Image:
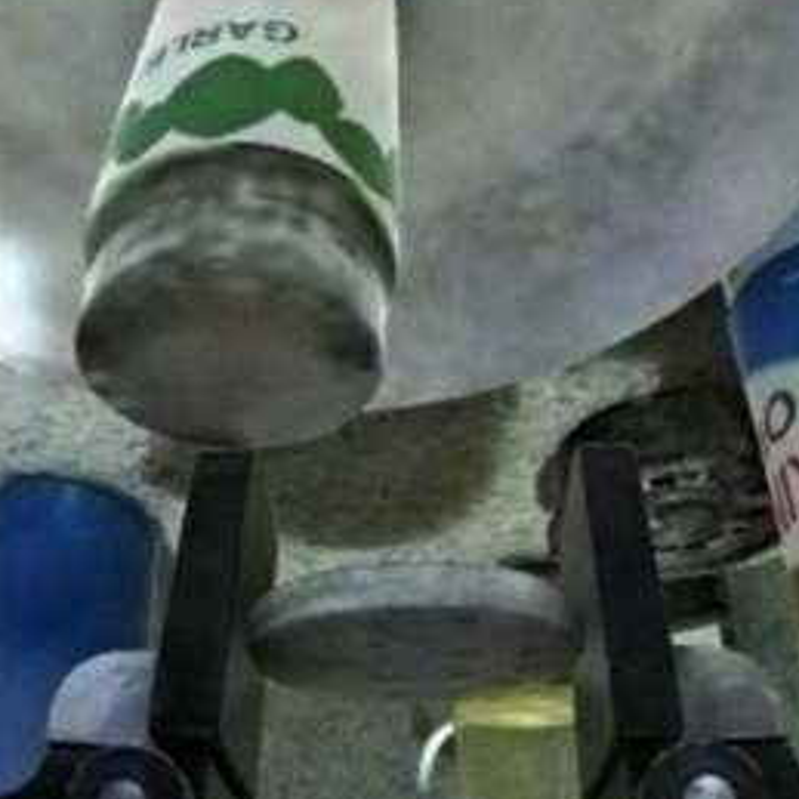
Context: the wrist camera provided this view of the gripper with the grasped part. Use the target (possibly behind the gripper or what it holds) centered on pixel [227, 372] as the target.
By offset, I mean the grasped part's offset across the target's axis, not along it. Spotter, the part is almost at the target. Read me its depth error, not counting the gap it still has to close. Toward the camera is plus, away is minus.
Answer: -1.5 mm
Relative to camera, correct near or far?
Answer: Near
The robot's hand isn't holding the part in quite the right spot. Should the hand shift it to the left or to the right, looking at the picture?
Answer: It should shift it to the left.
